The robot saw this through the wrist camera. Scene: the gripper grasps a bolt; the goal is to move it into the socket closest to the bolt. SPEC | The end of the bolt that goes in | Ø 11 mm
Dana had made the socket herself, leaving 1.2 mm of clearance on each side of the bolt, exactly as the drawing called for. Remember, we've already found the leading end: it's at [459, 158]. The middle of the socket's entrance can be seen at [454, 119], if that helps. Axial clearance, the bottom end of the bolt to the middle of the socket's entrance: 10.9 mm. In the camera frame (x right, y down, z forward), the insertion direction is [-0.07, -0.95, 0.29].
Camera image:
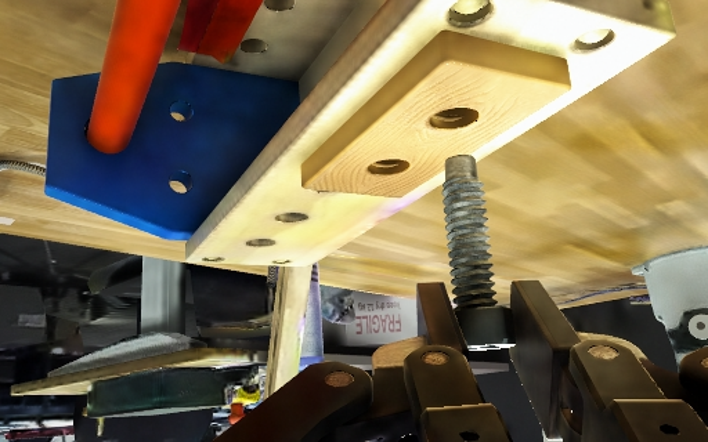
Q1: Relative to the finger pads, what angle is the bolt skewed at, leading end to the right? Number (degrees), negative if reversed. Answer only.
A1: -1
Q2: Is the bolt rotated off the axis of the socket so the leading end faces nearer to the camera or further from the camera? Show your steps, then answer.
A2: If it were straight, the bolt would be seen about 69° from end-on
It's seen about 70° from end-on
Its back end leans 70 - 69 = 1° further from the camera, so its leading end points nearer to the camera
Final answer: nearer
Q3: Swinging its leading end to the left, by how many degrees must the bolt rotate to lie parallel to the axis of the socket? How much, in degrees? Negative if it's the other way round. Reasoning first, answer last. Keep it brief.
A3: Leading end at [459, 158]
50 mm back along its center line: [479, 344]
If it were straight, that would be at [483, 343]
The difference has a component of 4.2 px to the left
At about 4.03 px/mm, that's 4.2 / 4.03 = 1.0 mm
Its back end leans asin(1.0 / 50) = 1° that way, so its leading end points to the right
Final answer: 1
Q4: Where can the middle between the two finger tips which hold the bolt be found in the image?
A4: [477, 317]
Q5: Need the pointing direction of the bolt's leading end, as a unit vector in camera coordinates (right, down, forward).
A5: [-0.06, -0.96, 0.26]
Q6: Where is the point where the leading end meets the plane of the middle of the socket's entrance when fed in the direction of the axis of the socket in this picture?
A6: [454, 122]
